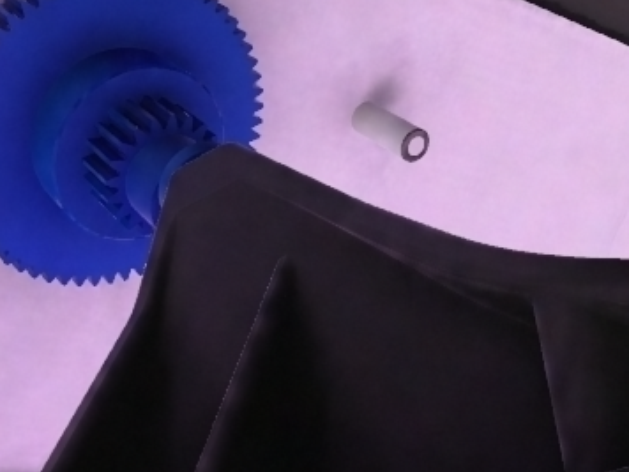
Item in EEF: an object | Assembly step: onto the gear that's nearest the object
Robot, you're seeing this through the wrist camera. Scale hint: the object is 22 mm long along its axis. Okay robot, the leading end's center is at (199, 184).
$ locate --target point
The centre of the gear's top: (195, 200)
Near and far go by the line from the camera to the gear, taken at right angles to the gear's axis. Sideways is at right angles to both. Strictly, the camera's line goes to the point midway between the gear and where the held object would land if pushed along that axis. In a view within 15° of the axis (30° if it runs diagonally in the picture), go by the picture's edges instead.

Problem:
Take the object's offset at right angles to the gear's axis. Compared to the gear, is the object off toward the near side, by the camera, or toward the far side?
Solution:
Toward the near side, 3.3 mm.
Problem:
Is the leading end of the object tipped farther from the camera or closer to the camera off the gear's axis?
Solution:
farther
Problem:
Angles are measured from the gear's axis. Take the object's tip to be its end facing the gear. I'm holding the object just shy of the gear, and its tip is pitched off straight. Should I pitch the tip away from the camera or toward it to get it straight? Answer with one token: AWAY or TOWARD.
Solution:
TOWARD
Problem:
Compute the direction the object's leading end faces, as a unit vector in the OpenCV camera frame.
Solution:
[-0.51, -0.35, 0.78]
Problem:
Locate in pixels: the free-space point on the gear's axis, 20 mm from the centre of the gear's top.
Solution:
(259, 254)
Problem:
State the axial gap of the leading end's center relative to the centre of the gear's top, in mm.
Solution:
2.5 mm
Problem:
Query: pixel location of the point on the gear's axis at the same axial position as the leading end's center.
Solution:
(202, 206)
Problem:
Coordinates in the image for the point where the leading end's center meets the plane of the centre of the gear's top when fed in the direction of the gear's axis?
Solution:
(192, 178)
